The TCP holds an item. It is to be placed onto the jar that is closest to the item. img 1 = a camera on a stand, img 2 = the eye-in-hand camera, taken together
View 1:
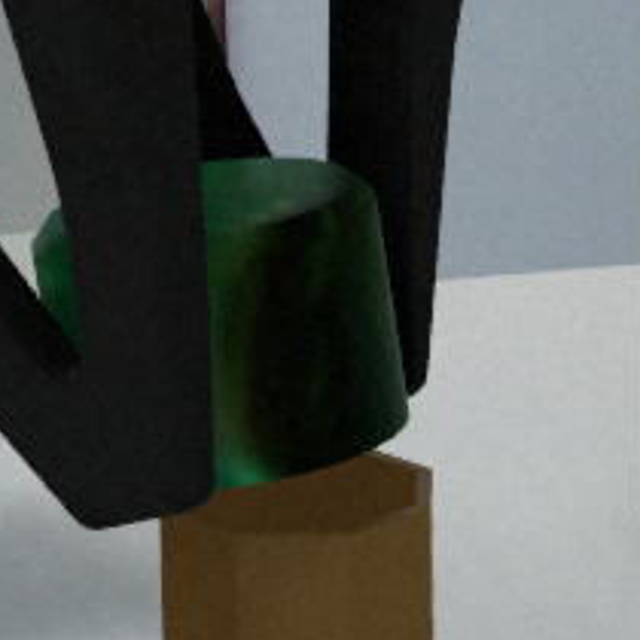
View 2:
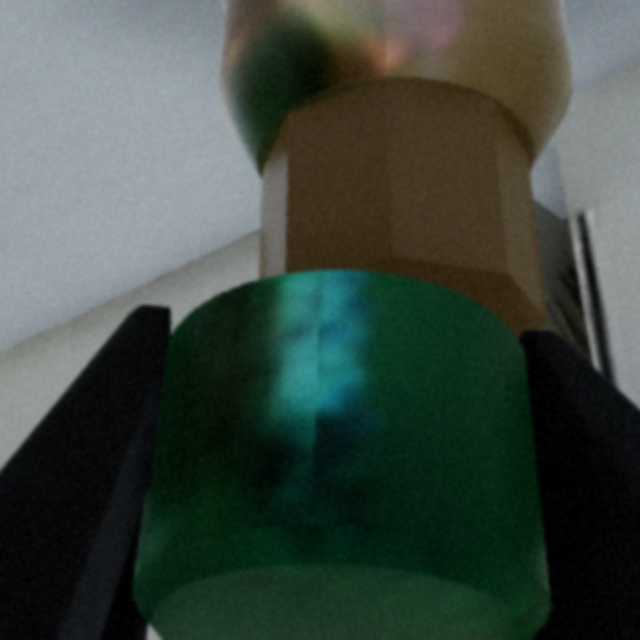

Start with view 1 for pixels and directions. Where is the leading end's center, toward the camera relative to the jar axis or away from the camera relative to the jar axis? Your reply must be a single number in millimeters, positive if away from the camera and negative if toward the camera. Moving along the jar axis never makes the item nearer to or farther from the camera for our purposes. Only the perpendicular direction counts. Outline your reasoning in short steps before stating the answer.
View 1: leading end at (238, 437), jar at (295, 486)
View 2: leading end at (343, 375), jar at (399, 328)
Let g be the gap along the axis, d the offset away from view 1's camera, and s the offset to the right in view 1
s ≈ -5.1 mm
In view 1 it looks 4.6 mm out along the axis: 0.94 g + 0.33 d = 4.6
In view 2 it looks -5.1 mm across the axis (right is positive): 0.9 d + 0.44 s = -5.1
Solving: g = 6.0 mm, d = -3.2 mm
Answer: -3.2

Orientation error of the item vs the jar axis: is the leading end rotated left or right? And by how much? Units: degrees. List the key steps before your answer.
Leading end at (238, 437)
20 mm back along its center line: (207, 228)
If it were straight, that would be at (232, 229)
The difference has a component of 24.3 px left
At about 11.02 px/mm, that's 24.3 / 11.02 = 2.2 mm
Its tail end leans asin(2.2 / 20) = 6° that way, so its leading end points right
Answer: Right, 6°

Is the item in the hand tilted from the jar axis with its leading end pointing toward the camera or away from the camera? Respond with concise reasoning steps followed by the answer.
If it were straight, the item would be seen about 71° from end-on
It's seen about 74° from end-on
Its tail end leans 74 - 71 = 3° away from the camera, so its leading end points toward the camera
Answer: Toward
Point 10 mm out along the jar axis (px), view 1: (293, 384)
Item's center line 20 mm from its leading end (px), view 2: (343, 597)
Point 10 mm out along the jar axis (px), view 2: (404, 429)
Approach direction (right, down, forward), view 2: [0.03, -0.86, 0.51]
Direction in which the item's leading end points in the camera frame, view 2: [0.05, -0.79, 0.61]
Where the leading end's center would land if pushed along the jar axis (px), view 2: (342, 315)
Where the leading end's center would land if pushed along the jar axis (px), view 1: (240, 500)

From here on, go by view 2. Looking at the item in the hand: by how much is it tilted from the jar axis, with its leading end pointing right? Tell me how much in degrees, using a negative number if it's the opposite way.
0
